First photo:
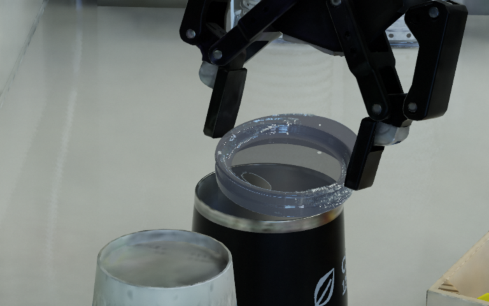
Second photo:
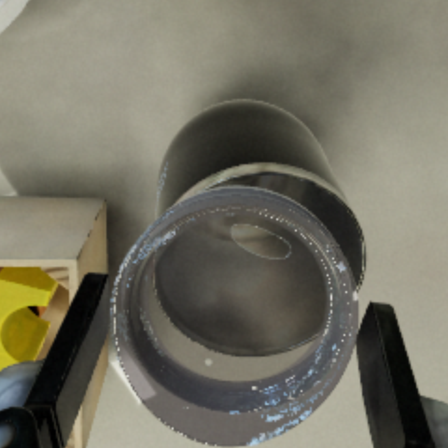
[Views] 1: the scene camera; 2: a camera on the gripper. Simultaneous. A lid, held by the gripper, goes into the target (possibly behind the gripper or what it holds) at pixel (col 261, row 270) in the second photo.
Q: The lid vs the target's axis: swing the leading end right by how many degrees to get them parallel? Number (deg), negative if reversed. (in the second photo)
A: -4
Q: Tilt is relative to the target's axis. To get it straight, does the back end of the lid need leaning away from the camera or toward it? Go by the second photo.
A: Away from the camera
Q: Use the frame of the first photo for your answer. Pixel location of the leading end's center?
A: [286, 179]
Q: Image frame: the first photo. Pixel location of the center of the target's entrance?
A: [269, 191]
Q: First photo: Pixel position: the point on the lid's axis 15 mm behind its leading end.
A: [287, 155]
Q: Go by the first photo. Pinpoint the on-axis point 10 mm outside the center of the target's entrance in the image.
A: [269, 173]
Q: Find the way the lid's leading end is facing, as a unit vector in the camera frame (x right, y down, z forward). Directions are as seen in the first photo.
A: [-0.04, 0.85, 0.53]
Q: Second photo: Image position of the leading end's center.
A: [236, 288]
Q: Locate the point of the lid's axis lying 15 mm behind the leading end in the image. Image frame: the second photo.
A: [235, 315]
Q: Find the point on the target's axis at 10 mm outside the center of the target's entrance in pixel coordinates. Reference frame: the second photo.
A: [265, 289]
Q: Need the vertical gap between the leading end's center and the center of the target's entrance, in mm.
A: 9 mm
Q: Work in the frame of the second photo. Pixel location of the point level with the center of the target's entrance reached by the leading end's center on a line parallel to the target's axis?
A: [235, 272]
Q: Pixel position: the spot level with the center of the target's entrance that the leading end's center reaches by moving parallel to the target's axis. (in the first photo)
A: [285, 194]
